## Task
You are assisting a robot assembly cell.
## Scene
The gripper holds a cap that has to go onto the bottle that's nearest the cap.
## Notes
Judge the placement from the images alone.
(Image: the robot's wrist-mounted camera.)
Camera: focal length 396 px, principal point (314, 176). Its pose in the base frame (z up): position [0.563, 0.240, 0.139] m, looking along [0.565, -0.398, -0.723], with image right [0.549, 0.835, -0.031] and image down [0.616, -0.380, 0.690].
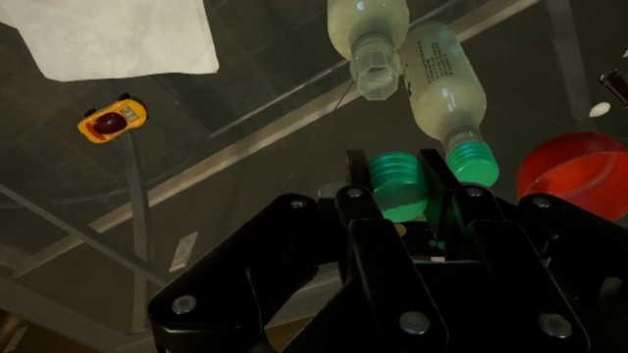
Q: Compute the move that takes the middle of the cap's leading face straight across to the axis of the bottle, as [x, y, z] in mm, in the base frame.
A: [-16.5, 6.2, 0.0]

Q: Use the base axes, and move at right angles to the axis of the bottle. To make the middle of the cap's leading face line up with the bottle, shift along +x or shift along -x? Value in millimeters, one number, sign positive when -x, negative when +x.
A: 16.5

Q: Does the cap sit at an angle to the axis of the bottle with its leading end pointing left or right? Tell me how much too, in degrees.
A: 0.5° left

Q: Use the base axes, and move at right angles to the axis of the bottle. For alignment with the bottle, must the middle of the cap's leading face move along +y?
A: yes

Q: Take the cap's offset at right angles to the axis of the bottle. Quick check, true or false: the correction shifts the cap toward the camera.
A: True

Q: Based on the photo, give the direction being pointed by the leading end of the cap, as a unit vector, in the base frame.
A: [-0.03, 0.00, -1.00]
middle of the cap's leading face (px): (391, 173)
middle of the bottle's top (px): (377, 83)
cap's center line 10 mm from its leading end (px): (394, 190)
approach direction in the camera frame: [0.03, -0.69, 0.72]
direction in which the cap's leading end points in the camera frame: [0.02, -0.71, 0.71]
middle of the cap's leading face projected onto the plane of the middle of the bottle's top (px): (381, 113)
